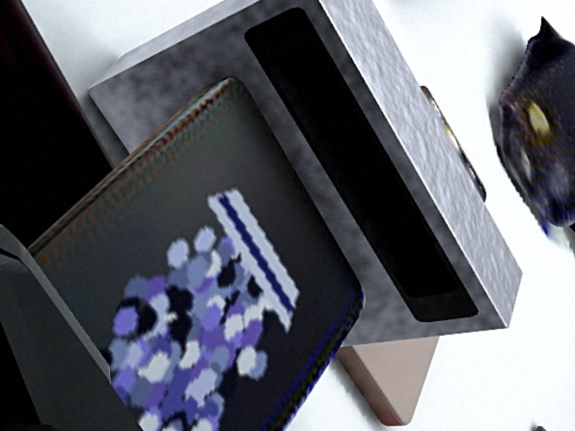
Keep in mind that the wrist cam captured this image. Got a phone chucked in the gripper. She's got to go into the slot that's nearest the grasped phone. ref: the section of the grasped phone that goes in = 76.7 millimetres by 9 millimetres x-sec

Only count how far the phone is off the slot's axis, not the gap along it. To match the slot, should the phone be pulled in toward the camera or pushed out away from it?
Pulled in
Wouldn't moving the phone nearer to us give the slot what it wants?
Yes
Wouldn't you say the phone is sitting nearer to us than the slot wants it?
No
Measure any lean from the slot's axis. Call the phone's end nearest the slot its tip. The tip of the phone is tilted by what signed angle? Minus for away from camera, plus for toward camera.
+2.1°
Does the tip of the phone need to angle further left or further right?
Further left
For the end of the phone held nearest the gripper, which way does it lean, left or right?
left
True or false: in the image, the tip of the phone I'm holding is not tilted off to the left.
True
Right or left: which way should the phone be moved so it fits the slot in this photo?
right
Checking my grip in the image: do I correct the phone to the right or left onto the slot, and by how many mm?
Right, 14 mm
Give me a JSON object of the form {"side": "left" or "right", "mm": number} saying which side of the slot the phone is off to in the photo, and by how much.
{"side": "left", "mm": 14}
